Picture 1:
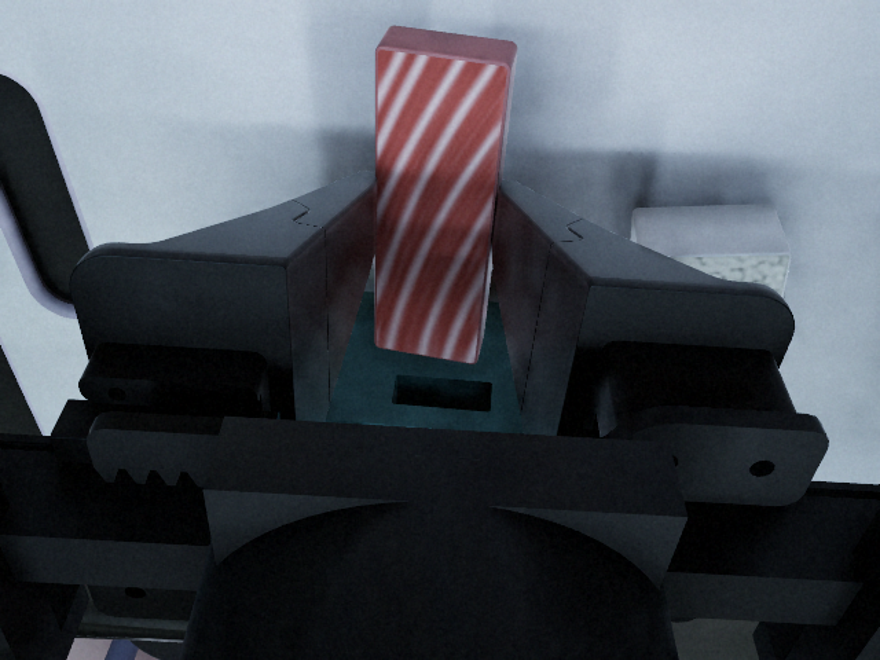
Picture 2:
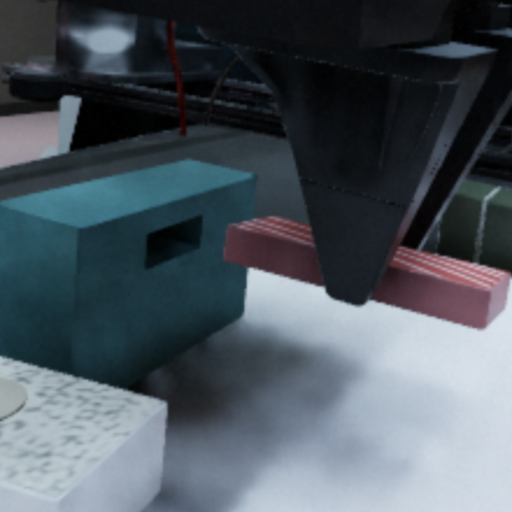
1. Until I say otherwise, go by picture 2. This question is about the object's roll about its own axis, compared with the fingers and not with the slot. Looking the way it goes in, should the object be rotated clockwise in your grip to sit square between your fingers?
No
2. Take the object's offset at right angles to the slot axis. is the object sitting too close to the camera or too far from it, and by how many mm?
too far from the camera, 1.1 mm
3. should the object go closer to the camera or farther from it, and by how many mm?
closer to the camera, 1.1 mm
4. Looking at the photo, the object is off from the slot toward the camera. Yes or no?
No
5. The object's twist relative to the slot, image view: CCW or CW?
CW
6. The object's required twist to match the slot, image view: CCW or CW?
CCW
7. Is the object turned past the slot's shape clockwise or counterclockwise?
clockwise
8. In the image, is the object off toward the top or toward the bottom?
Top
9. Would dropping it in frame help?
Yes
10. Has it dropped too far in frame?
No
